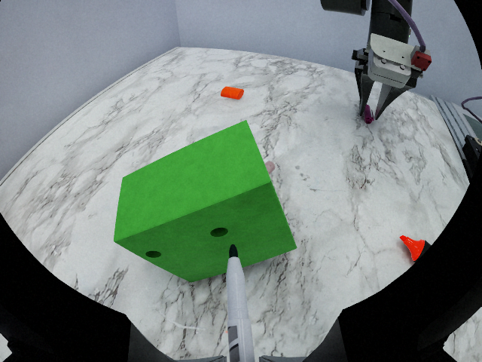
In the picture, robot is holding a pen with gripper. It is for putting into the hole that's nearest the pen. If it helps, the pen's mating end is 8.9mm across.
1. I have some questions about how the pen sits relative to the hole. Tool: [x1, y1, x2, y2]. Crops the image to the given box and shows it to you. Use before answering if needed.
[160, 200, 280, 320]
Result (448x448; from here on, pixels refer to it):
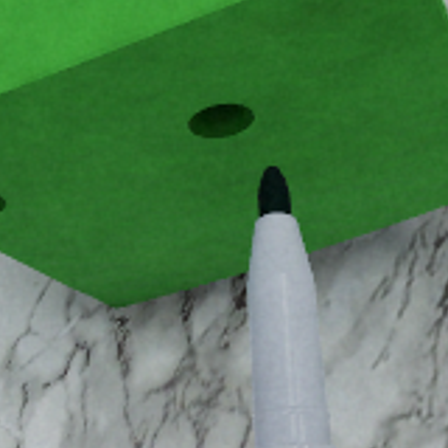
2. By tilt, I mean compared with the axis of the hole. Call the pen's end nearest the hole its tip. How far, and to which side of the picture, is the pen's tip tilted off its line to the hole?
7° to the right
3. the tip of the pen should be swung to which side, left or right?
left
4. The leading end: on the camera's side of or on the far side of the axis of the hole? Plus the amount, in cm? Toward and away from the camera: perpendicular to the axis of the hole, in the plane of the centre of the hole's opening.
Camera's side, 0.13 cm
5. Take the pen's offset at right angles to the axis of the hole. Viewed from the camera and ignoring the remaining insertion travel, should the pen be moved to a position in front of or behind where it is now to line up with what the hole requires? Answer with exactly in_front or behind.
behind
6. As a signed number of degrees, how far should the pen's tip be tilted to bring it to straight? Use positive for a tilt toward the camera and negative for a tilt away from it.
+4°
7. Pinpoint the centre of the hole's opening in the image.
(221, 121)
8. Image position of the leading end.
(271, 165)
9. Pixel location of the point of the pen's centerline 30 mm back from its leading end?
(287, 372)
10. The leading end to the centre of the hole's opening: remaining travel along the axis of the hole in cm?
0.92 cm
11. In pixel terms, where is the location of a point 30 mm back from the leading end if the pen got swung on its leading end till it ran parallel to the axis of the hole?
(317, 373)
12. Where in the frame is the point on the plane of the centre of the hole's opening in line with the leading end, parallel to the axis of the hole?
(259, 109)
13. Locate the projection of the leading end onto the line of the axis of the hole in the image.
(231, 177)
